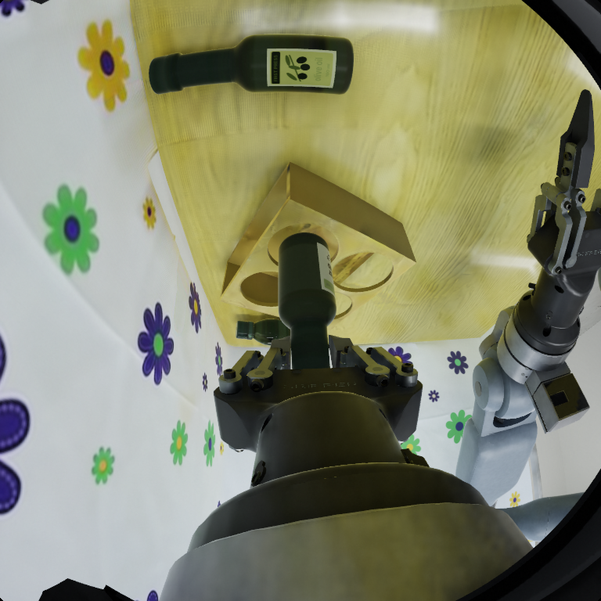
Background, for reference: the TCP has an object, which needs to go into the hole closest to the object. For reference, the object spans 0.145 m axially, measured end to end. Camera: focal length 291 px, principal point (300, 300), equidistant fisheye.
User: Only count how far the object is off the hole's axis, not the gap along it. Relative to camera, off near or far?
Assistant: Near
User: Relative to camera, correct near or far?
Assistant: Far
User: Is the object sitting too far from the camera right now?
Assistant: No
